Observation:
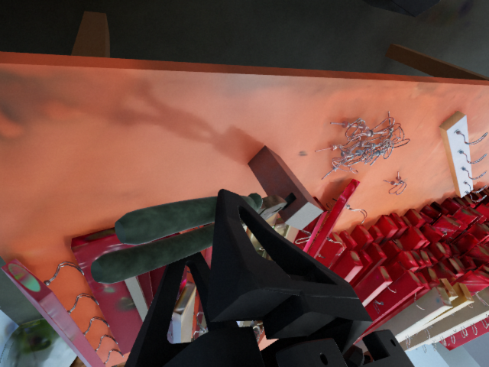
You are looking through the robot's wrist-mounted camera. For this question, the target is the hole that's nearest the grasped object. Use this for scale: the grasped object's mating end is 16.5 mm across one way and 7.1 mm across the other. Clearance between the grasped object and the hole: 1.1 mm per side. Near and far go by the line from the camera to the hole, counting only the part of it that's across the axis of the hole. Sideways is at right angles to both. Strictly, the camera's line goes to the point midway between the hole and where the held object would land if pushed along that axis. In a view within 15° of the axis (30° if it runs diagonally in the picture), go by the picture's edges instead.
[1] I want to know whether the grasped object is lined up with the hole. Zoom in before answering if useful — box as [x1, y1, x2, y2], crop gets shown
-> [220, 130, 320, 230]
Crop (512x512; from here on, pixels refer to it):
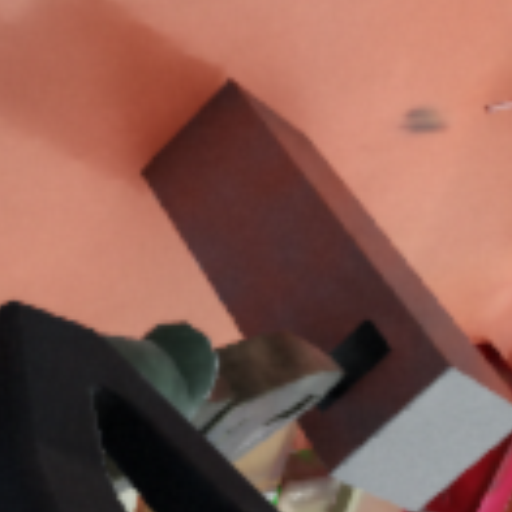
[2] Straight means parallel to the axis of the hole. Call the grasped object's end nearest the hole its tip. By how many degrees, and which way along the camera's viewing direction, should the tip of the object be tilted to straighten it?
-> 17° toward the camera
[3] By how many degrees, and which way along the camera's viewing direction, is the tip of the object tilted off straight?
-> 17° away from the camera
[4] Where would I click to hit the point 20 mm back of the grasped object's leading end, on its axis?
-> (277, 392)
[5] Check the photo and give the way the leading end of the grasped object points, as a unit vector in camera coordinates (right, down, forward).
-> [0.55, -0.05, 0.83]
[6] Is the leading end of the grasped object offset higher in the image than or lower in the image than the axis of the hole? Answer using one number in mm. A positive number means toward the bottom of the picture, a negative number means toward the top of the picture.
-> 4.2
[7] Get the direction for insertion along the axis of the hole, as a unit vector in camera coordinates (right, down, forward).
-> [0.64, 0.34, 0.69]
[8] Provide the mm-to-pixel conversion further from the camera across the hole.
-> 4.3
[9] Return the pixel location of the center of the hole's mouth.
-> (345, 365)
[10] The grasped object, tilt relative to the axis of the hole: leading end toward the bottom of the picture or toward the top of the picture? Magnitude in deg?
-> 17 degrees up
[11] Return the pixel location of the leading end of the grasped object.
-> (324, 379)
